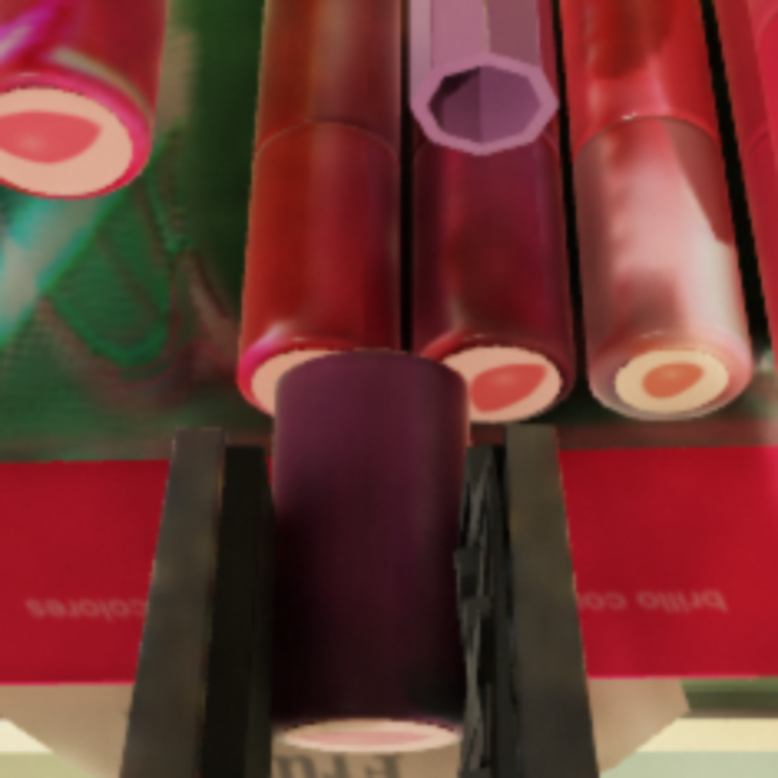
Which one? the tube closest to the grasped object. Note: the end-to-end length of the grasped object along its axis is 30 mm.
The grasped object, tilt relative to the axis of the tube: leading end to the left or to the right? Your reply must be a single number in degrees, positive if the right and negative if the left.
0
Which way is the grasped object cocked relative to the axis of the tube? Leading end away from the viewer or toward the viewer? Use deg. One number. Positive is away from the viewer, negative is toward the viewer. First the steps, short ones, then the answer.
If it were straight, the grasped object would be seen about 56° from end-on
It's seen about 68° from end-on
Its rear end leans 68 - 56 = 12° away from the viewer, so its leading end points toward the viewer
So: -12
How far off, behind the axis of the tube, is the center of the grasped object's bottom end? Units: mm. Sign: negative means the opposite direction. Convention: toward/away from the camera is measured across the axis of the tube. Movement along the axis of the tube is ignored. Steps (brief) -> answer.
Leading end at (372, 385), tube at (484, 105)
Gap along the axis ≈ 19.0 mm
Pushed straight on, it lands at (374, 217)
Its miss has a component of 110.5 px away from the viewer
Scale that way ≈ 7.31 px/mm
Offset = 110.5 / 7.31 = 15.1 mm
So: 15.1
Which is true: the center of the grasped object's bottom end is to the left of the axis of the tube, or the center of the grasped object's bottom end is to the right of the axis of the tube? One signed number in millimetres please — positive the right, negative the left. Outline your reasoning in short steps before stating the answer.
Leading end at (372, 385), tube at (484, 105)
Gap along the axis ≈ 19.0 mm
Pushed straight on, it lands at (374, 217)
Its miss has a component of 110.3 px to the left
Scale that way ≈ 11.03 px/mm
Offset = 110.3 / 11.03 = 10.0 mm
So: -10.0
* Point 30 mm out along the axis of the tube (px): (495, 393)
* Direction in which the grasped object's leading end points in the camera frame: [0.00, -0.90, 0.43]
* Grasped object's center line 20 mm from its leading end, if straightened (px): (369, 593)
